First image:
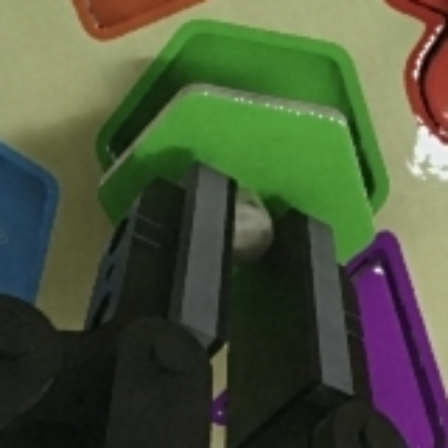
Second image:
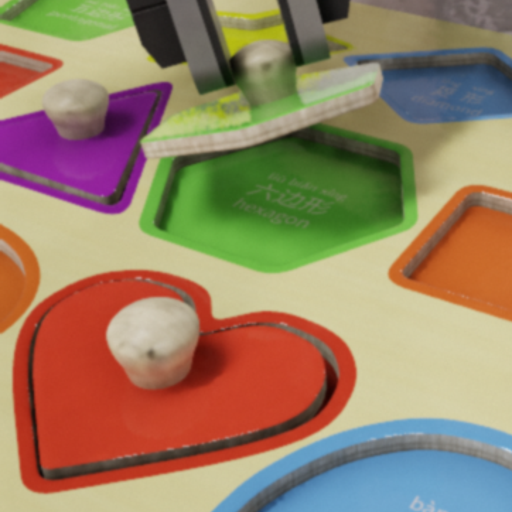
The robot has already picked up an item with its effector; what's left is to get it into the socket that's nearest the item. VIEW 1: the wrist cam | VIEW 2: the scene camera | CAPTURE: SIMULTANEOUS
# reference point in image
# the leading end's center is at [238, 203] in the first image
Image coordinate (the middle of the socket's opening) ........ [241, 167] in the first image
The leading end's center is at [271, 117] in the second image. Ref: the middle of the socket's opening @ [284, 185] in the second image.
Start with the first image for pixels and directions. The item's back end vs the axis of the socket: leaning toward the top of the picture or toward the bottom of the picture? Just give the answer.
down
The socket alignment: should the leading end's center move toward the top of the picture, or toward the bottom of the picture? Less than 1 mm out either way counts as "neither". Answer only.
up
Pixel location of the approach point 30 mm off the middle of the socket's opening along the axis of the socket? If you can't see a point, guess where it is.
[241, 206]
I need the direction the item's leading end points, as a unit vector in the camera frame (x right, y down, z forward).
[0.06, -0.66, 0.75]
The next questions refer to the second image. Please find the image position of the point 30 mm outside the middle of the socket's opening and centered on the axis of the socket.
[274, 46]
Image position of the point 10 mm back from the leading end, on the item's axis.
[255, 67]
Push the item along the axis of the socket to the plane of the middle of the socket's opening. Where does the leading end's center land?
[275, 177]
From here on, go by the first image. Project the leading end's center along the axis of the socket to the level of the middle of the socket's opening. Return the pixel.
[238, 185]
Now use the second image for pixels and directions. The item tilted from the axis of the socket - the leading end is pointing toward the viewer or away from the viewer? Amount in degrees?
toward, 18°
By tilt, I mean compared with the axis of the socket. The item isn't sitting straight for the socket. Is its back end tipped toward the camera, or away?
Away
